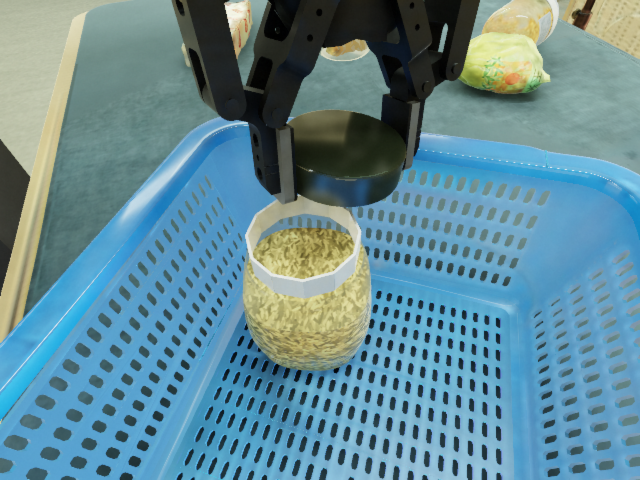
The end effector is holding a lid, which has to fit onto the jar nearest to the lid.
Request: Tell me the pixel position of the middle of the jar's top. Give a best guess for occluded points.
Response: [303, 233]
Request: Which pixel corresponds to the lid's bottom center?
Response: [339, 168]
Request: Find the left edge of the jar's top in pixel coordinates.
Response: [245, 235]
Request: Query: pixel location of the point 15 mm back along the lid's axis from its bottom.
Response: [342, 144]
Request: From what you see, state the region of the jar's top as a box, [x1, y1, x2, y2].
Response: [245, 194, 360, 281]
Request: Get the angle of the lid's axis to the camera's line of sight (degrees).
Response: 55 deg
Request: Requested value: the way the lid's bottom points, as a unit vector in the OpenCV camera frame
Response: [-0.08, 0.70, 0.71]
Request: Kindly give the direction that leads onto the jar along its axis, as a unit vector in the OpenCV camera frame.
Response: [0.03, 0.64, 0.76]
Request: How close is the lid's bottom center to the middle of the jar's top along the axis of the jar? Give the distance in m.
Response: 0.0112 m
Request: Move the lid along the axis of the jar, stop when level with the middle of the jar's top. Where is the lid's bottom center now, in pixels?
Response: [338, 184]
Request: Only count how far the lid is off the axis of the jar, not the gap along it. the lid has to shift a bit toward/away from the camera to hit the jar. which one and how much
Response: toward, 34.9 mm
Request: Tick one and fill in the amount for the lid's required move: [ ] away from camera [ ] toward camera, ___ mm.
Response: Toward camera, 34.9 mm
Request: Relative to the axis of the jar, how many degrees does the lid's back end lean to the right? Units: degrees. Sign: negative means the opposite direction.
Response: 7
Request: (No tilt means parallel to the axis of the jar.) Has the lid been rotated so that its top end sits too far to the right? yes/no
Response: yes
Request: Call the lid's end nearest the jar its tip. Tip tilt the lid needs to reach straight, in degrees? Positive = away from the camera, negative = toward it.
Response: +4°
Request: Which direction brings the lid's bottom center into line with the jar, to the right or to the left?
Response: left
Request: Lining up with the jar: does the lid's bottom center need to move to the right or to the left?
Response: left
